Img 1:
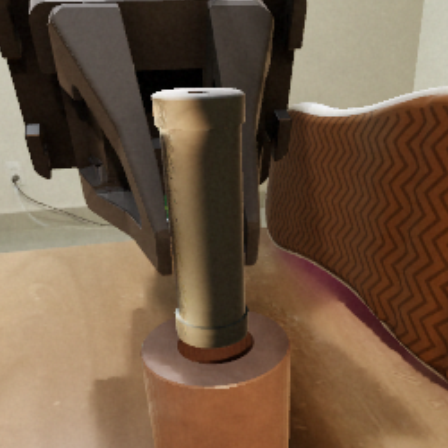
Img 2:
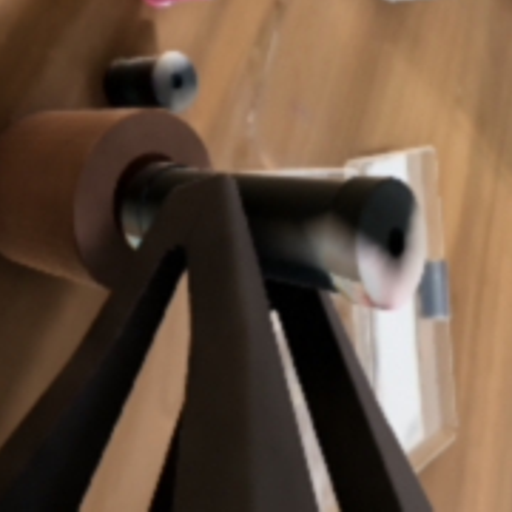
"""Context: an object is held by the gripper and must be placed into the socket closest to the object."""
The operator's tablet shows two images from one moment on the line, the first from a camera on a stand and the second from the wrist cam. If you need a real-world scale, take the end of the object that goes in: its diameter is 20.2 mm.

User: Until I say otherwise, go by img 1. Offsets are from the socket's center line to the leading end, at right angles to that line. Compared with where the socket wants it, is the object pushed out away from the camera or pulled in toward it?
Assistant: Pushed out
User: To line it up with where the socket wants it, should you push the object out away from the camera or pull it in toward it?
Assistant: Pull in
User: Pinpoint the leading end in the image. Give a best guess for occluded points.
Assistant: [213, 331]
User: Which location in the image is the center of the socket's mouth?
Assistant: [215, 342]
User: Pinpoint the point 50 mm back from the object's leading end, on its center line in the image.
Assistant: [201, 148]
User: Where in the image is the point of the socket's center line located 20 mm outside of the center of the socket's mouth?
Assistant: [211, 278]
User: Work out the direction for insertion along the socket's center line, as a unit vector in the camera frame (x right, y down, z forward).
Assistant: [0.02, 0.87, 0.50]
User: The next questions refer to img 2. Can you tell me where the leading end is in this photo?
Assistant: [156, 208]
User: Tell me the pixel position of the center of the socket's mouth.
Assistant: [151, 199]
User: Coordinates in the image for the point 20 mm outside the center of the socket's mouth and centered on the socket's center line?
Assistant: [209, 207]
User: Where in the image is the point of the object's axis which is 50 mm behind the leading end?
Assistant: [334, 233]
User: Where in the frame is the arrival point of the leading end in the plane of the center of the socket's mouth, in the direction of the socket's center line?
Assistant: [148, 207]
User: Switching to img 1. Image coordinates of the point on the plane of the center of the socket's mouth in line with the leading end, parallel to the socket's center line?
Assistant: [213, 339]
